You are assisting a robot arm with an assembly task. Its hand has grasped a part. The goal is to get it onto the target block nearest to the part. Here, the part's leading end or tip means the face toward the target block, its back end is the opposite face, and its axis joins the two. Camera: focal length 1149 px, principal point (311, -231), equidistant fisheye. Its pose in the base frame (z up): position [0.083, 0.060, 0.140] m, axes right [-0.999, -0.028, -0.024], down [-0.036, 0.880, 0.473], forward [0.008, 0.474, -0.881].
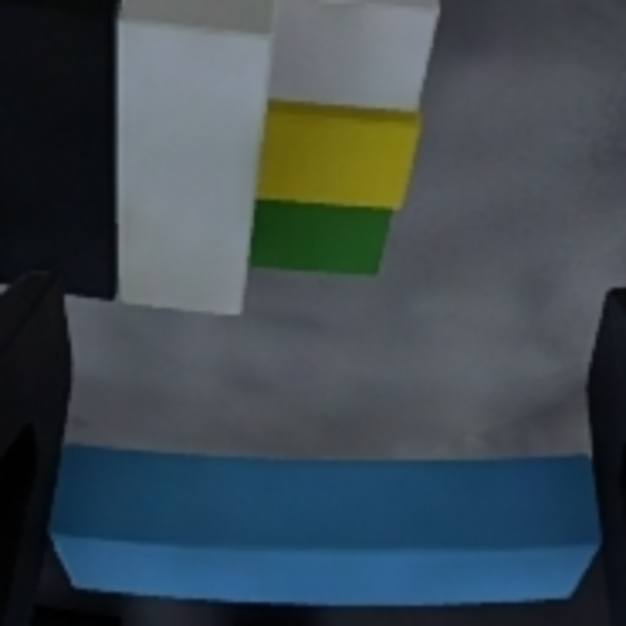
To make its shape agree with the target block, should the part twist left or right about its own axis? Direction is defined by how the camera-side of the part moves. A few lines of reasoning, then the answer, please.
Across its leading end, its midline runs from (74, 475) to (576, 485)
Matched to the target block, that would run from (72, 467) to (572, 493)
So it's rolled about 4° left
=> Right

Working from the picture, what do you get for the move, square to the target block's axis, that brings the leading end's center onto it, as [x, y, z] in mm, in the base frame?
[-0.3, -2.0, 0.0]

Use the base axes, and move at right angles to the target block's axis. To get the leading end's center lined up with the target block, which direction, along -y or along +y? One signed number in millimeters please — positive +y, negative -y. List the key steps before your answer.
Move right ≈ 0.4 mm, along [-1.00, -0.03, 0.00]
Move farther from the camera ≈ -2.0 mm, along [-0.03, 1.00, 0.00]
y: 0.4 × -0.03 + -2.0 × 1.0 = -2.0 mm
=> -2.0

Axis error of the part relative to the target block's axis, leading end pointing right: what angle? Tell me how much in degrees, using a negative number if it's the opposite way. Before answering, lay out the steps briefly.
Leading end at (325, 491)
10 mm back along its center line: (323, 578)
If it were straight, that would be at (323, 578)
The difference has a component of 0.1 px left
At about 10.48 px/mm, that's 0.1 / 10.48 = 0.0 mm
Its back end leans asin(0.0 / 10) = 0° that way
=> 0

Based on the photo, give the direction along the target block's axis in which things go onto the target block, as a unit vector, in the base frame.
[0.00, 0.00, -1.00]

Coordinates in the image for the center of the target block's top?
(334, 165)

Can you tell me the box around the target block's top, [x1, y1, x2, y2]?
[251, 112, 423, 211]

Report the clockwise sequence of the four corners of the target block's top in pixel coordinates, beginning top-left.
(259, 112), (423, 124), (404, 211), (251, 201)

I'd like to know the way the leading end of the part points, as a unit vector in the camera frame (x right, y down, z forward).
[0.02, -0.49, 0.87]

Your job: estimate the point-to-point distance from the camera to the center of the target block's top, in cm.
14.7 cm

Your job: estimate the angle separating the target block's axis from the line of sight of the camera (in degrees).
48

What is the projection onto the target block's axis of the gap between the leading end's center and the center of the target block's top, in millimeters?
44.6

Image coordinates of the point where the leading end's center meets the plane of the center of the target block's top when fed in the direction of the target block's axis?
(331, 175)
